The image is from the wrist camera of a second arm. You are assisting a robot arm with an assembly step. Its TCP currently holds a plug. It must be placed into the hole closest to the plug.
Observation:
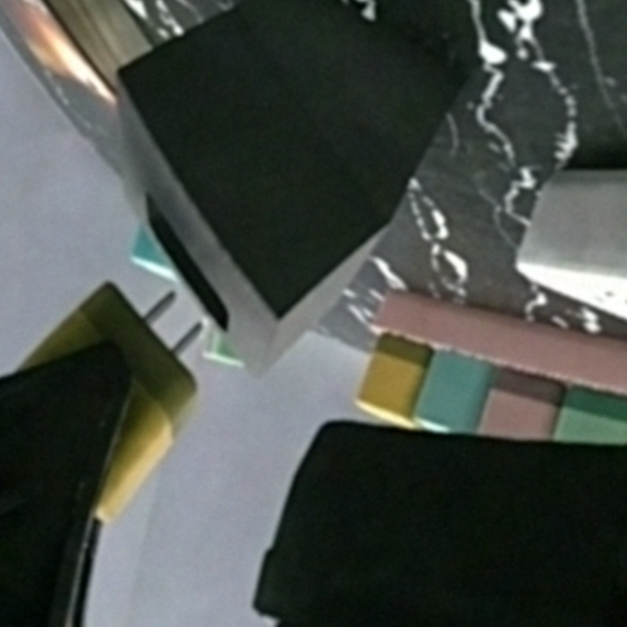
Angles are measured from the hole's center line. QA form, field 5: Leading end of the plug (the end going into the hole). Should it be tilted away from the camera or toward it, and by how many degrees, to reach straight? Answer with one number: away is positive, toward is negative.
-10°
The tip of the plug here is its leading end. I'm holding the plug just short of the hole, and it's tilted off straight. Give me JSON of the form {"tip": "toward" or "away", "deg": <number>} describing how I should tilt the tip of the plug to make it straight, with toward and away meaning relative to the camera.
{"tip": "toward", "deg": 10}
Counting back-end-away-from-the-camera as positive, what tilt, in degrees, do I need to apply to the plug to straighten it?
10 degrees
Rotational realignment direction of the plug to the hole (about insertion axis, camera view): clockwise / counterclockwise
clockwise
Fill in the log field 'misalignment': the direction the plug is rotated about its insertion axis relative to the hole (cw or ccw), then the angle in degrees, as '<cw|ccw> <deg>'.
ccw 6
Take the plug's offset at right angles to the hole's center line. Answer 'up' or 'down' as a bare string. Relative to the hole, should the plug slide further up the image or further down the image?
up
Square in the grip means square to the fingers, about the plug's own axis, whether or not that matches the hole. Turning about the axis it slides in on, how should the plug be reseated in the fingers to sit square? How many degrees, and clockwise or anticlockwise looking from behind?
8 degrees clockwise
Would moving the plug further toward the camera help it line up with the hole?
Yes
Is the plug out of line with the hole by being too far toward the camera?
No
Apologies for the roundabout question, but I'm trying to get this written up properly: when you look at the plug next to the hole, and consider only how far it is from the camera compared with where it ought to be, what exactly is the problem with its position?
It's too far from the camera
